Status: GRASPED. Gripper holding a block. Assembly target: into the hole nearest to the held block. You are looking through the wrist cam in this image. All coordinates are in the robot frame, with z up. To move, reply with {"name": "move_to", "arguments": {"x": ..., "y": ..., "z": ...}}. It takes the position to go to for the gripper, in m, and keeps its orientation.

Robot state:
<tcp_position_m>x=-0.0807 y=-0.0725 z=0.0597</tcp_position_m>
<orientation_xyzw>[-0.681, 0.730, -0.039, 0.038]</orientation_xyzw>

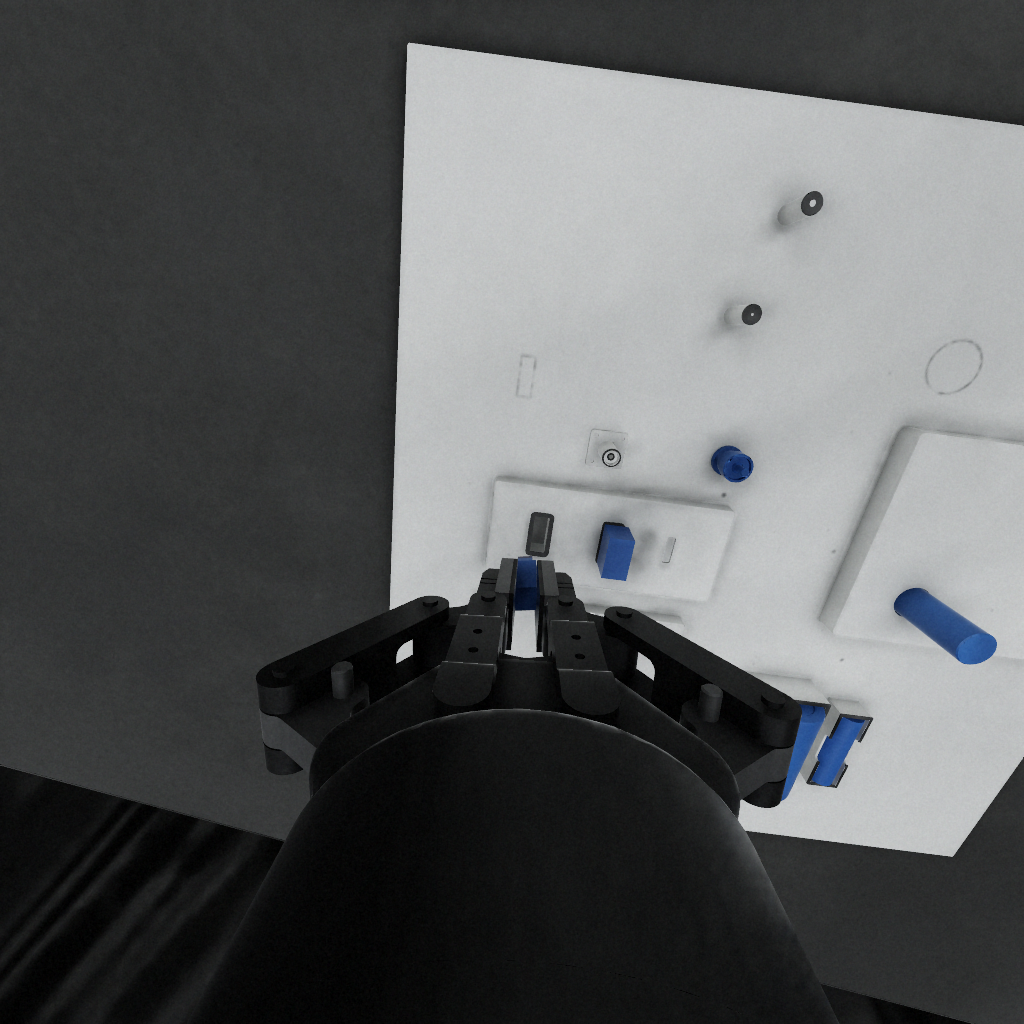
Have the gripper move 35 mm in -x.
{"name": "move_to", "arguments": {"x": -0.1157, "y": -0.0725, "z": 0.0597}}
